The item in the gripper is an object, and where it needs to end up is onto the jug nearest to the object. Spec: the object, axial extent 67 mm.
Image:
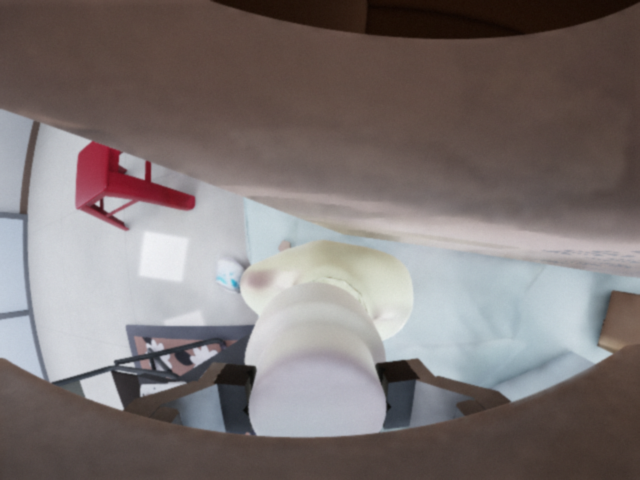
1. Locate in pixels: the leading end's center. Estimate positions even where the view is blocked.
(314, 337)
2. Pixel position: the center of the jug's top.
(327, 317)
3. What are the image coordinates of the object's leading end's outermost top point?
(314, 281)
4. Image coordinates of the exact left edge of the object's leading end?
(257, 337)
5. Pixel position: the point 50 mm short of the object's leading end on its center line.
(316, 389)
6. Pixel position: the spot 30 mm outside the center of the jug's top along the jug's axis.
(317, 330)
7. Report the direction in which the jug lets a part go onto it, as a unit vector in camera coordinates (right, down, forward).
[0.20, 0.03, 0.98]
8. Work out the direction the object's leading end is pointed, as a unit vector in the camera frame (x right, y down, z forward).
[-0.03, 0.00, 1.00]
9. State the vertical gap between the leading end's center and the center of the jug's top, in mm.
40 mm
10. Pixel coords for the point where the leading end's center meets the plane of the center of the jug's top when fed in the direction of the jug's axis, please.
(328, 318)
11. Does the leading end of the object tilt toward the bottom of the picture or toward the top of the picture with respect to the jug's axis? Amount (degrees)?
up, 2°
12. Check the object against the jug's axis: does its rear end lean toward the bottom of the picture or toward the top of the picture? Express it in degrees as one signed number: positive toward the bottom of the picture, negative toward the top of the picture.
2
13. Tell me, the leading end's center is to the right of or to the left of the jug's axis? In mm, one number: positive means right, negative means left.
1
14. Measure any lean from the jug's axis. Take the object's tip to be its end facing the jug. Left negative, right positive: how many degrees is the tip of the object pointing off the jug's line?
-13°
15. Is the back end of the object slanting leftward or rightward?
It slants rightward.
